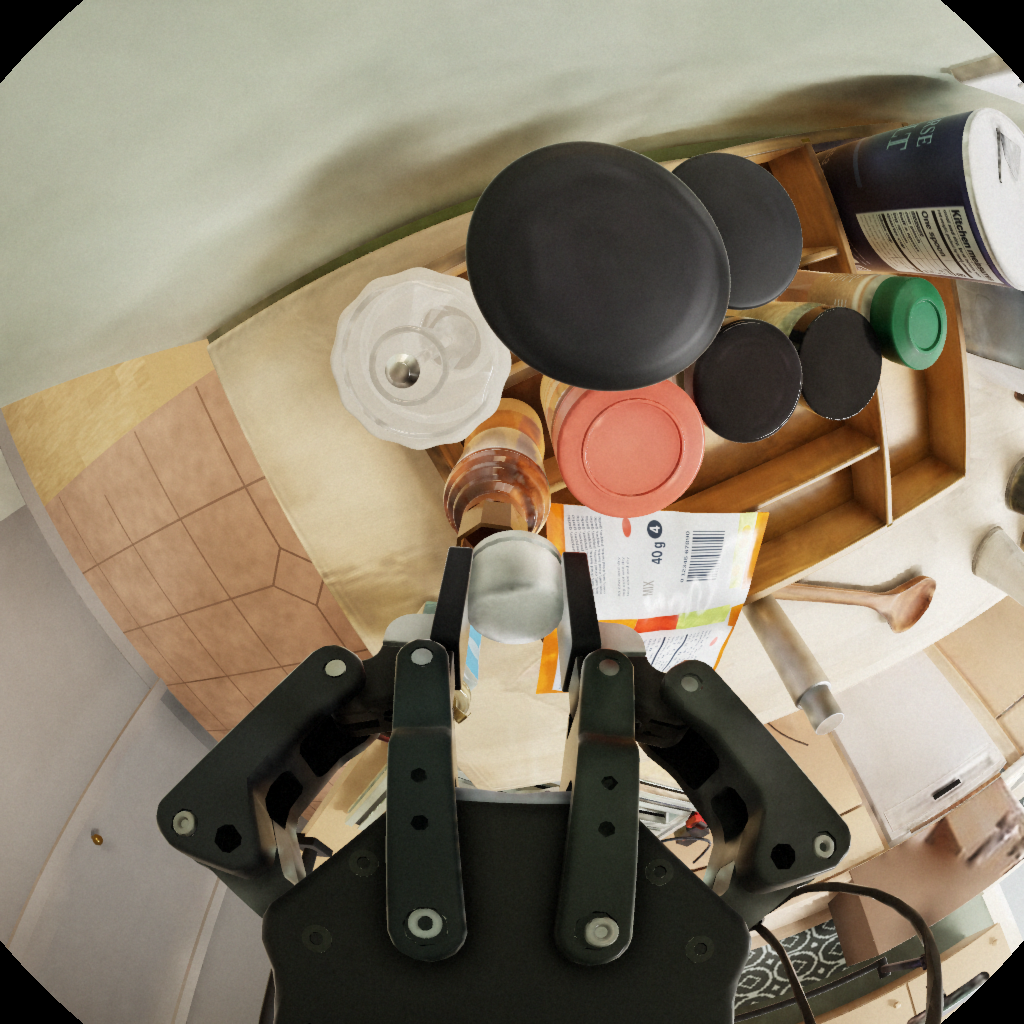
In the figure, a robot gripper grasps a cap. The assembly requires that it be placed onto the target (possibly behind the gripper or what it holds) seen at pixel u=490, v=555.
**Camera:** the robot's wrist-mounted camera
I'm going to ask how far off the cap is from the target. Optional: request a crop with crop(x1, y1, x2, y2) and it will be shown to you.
crop(400, 470, 600, 670)
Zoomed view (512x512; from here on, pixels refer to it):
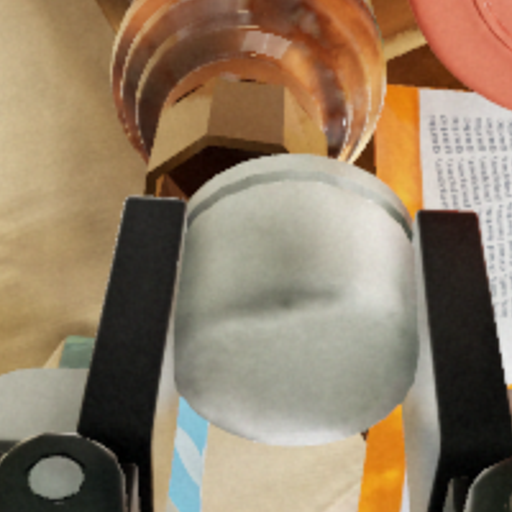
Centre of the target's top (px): (232, 218)
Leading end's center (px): (295, 251)
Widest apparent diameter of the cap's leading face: 244 px
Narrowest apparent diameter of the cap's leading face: 184 px
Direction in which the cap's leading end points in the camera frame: [0.01, -0.56, 0.83]
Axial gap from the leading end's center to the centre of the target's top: 6 mm
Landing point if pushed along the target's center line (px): (296, 224)

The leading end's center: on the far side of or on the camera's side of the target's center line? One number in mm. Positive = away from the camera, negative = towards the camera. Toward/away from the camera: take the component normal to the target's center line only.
0

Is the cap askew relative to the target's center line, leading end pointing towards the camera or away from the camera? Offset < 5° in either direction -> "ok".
Towards

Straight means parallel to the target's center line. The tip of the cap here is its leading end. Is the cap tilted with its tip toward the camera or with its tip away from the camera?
It's tilted 7° with its tip toward the camera.
